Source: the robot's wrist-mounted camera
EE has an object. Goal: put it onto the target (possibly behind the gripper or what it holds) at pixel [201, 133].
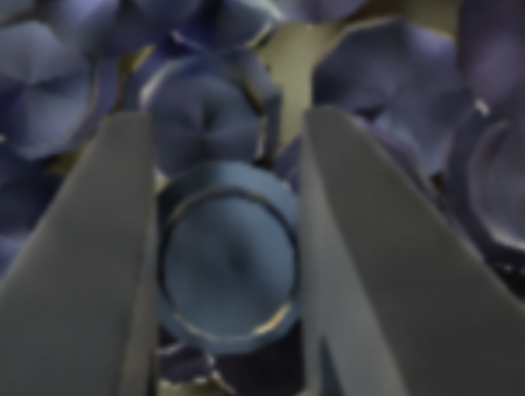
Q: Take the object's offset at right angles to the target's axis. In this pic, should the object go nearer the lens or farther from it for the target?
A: Nearer
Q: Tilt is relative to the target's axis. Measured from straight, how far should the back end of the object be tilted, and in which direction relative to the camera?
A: 18°, away from the camera
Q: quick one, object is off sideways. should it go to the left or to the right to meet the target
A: to the left
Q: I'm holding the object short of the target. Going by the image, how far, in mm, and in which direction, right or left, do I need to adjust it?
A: 2 mm, left
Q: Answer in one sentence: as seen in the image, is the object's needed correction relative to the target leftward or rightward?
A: Its needed correction is leftward.
